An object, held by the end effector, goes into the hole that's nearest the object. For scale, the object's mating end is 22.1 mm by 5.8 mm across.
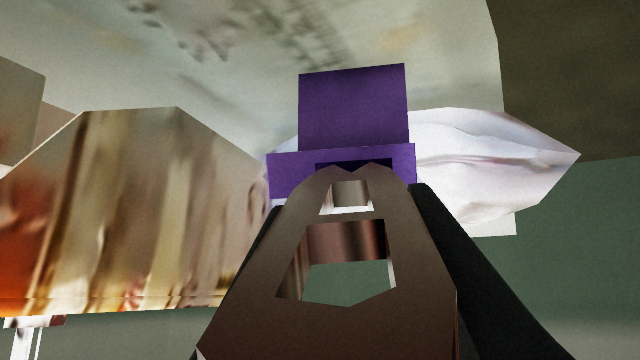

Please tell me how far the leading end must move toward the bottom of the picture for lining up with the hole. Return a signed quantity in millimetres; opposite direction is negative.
0.2

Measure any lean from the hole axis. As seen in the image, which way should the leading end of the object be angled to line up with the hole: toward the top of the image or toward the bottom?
bottom

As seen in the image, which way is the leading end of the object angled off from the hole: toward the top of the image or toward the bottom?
top

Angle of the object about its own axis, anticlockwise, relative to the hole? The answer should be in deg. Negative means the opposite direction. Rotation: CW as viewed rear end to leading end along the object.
0

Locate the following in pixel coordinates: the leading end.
(352, 172)

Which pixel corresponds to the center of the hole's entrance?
(353, 172)

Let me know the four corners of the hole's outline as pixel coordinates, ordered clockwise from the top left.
(314, 163), (391, 157), (393, 182), (316, 187)

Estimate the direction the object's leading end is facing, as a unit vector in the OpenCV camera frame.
[0.09, -0.16, 0.98]

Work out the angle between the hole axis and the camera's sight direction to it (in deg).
6

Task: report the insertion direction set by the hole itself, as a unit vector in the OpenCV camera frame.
[0.18, -0.06, 0.98]

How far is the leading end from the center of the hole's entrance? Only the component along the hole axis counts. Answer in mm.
Hard to tell when looking along the axis: roughly 0 to 9 mm. A side view would settle it.

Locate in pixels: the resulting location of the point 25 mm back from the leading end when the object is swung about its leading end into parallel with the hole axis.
(341, 176)

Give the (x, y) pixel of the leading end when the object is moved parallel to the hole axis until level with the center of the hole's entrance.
(353, 172)

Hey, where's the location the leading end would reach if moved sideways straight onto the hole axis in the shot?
(352, 173)
